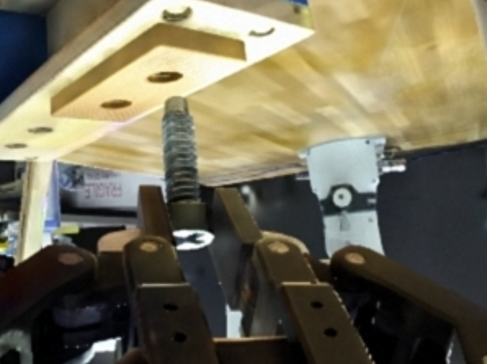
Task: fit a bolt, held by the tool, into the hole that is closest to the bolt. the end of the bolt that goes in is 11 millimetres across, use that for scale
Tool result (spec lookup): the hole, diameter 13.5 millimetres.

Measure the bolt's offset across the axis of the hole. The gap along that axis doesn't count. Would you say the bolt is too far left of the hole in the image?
No
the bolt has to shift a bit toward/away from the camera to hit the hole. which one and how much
away, 10 mm
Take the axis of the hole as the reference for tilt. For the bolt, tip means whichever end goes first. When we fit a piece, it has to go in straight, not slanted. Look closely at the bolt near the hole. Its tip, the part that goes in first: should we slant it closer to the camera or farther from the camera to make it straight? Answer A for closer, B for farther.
A
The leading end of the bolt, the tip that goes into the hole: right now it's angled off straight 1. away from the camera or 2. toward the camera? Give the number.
1
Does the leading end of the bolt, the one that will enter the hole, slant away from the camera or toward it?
away
